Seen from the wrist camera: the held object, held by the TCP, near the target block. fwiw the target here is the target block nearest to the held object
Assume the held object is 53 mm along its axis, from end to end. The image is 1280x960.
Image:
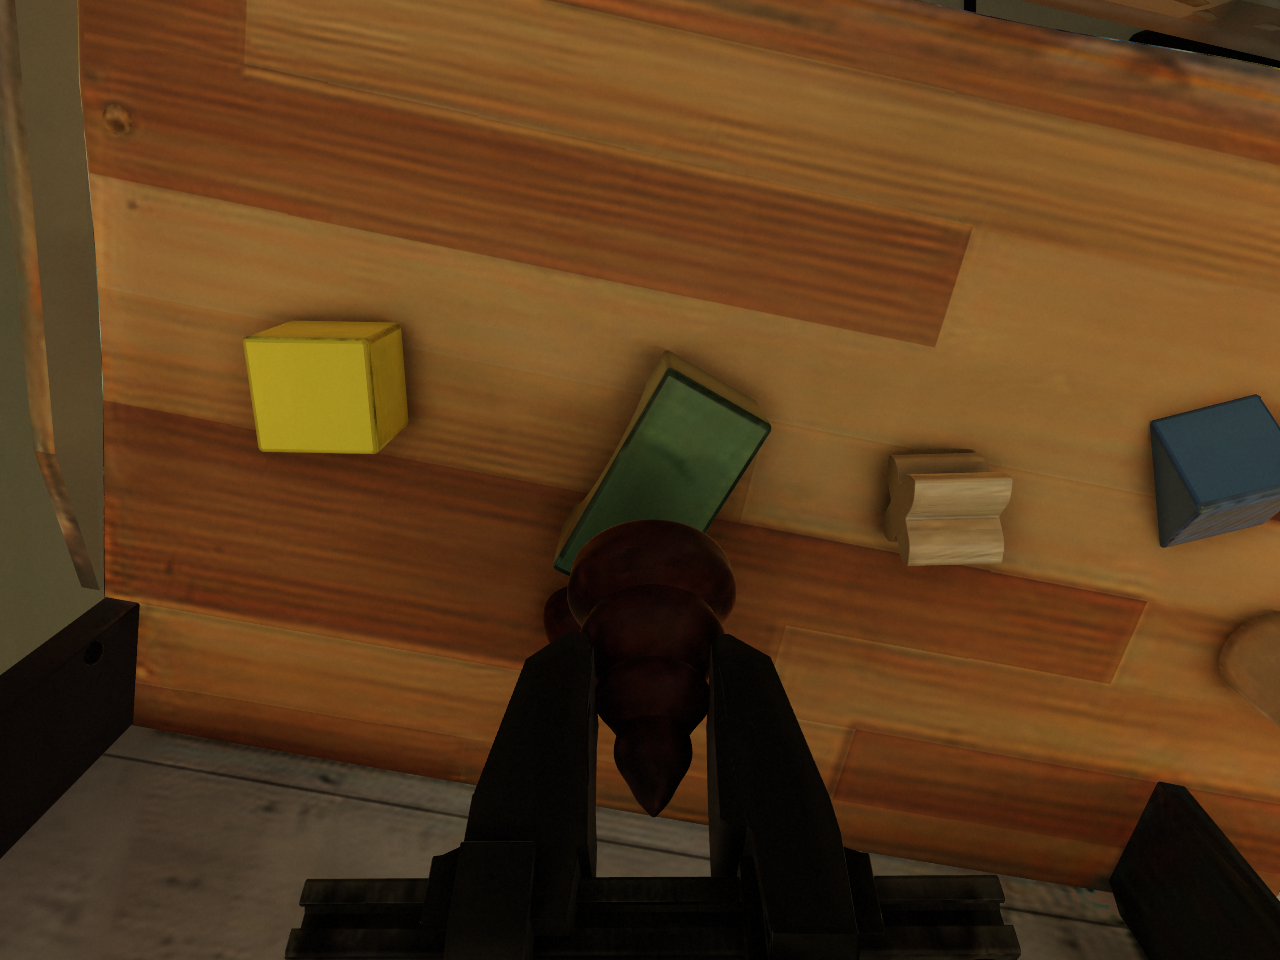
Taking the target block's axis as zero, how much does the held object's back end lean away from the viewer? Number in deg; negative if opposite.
24
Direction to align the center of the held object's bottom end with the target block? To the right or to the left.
right
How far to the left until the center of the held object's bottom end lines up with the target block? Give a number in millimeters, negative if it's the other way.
-2
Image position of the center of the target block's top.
[659, 500]
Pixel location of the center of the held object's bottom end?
[651, 565]
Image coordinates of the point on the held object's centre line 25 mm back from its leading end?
[652, 668]
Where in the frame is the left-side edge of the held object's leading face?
[578, 566]
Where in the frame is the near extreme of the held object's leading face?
[649, 513]
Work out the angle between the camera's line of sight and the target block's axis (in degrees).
20
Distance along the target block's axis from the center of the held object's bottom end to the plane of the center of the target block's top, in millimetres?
39 mm
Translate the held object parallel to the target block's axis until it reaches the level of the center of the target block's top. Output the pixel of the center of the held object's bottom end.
[650, 499]
